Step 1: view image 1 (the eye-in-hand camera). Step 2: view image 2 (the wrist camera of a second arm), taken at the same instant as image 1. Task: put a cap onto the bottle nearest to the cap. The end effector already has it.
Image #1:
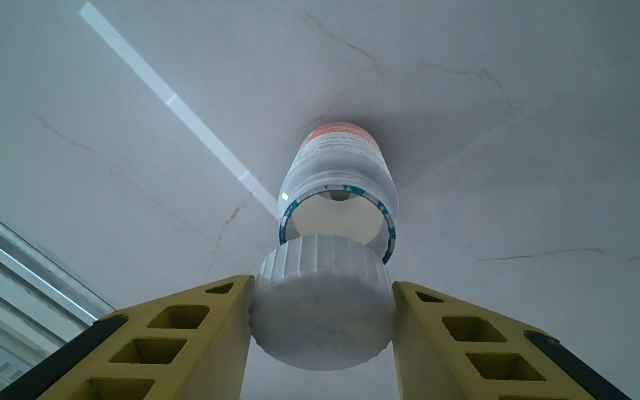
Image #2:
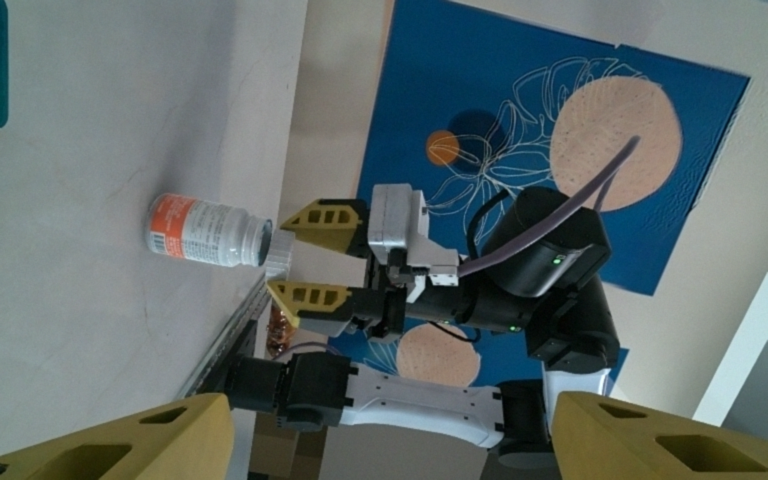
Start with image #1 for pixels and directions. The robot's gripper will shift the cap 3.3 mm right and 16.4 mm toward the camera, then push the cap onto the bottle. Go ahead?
No. Swing the cap's tail end 4 degrees left and 5 degrees toward the camera, pivoting on its leading end. Then make that move, and slide it straight on.
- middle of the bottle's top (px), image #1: [336, 239]
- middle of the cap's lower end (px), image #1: [322, 287]
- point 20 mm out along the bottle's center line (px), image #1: [335, 282]
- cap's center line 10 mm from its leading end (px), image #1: [322, 312]
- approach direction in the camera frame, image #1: [0.07, -0.41, 0.91]
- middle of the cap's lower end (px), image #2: [270, 255]
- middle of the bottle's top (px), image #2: [265, 242]
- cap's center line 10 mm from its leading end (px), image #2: [283, 258]
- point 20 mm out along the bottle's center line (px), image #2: [293, 248]
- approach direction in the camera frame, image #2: [-0.98, -0.20, -0.06]
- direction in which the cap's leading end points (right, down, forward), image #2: [-0.97, -0.17, -0.16]
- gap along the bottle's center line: 2.5 mm
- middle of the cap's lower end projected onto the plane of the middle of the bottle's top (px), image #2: [267, 255]
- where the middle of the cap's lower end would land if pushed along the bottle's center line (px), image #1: [323, 282]
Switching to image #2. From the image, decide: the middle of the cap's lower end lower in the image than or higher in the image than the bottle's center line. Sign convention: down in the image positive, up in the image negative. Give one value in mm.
8.8
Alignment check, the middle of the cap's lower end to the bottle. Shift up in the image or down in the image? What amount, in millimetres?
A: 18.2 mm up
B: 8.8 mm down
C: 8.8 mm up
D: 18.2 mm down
C
